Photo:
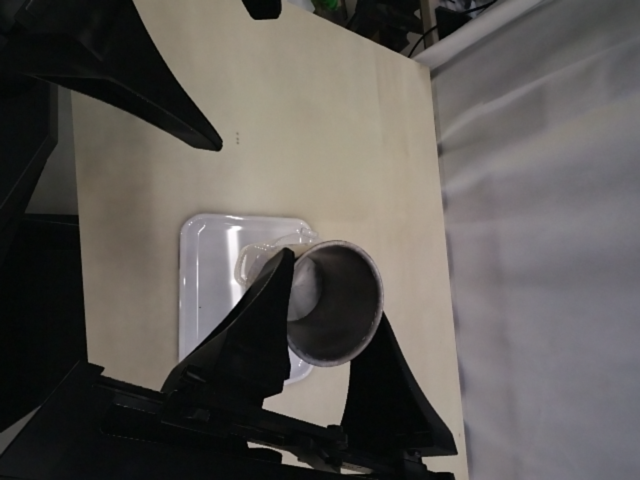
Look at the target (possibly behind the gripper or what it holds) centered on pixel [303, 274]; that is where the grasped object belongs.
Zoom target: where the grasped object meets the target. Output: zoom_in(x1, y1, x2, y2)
zoom_in(150, 170, 370, 390)
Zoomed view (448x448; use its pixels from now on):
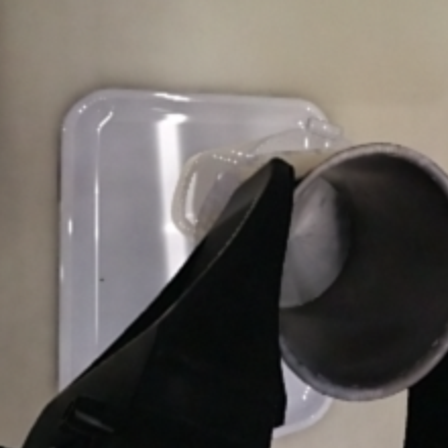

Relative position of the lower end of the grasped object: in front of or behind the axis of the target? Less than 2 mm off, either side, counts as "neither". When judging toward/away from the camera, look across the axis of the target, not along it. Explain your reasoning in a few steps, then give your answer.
Leading end at (278, 233), target at (312, 213)
Gap along the axis ≈ 3.9 mm
Pushed straight in, it lands at (275, 232)
Its miss has a component of 31.8 px toward the viewer
Scale that way ≈ 2.09 px/mm
Offset = 31.8 / 2.09 = 15.2 mm
Answer: In front

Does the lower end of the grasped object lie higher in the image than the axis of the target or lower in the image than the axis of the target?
Lower

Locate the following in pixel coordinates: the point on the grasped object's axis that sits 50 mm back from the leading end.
(333, 252)

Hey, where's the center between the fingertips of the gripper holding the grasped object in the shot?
(365, 242)

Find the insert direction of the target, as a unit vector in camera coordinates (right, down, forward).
[-0.49, 0.06, 0.87]

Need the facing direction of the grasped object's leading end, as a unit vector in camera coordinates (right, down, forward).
[-0.49, 0.05, 0.87]

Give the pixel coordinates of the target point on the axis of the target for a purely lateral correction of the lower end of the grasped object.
(316, 214)
